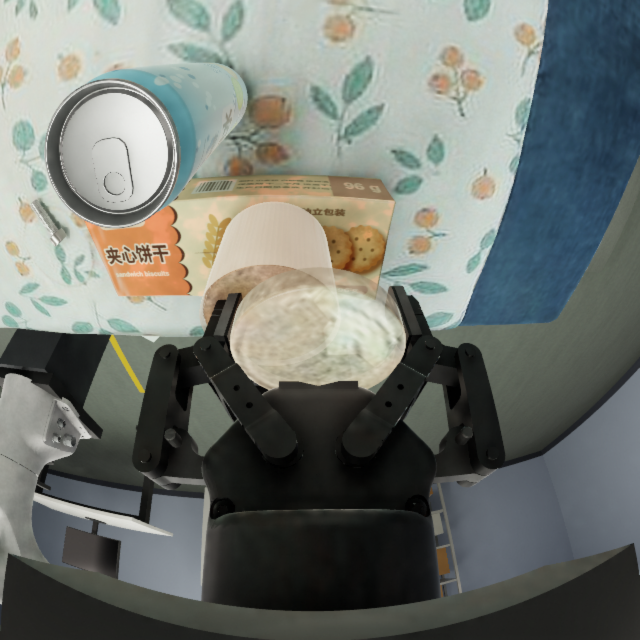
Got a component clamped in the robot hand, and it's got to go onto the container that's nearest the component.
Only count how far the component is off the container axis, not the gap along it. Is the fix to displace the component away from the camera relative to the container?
Yes

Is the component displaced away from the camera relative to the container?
No

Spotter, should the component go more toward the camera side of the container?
No

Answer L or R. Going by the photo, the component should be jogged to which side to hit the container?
L

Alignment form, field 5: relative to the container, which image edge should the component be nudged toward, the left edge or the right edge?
Left edge

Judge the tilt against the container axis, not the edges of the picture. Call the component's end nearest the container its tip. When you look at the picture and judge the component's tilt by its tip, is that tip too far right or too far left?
The tip is too far right.

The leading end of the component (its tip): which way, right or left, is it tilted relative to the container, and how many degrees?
Right, 3°
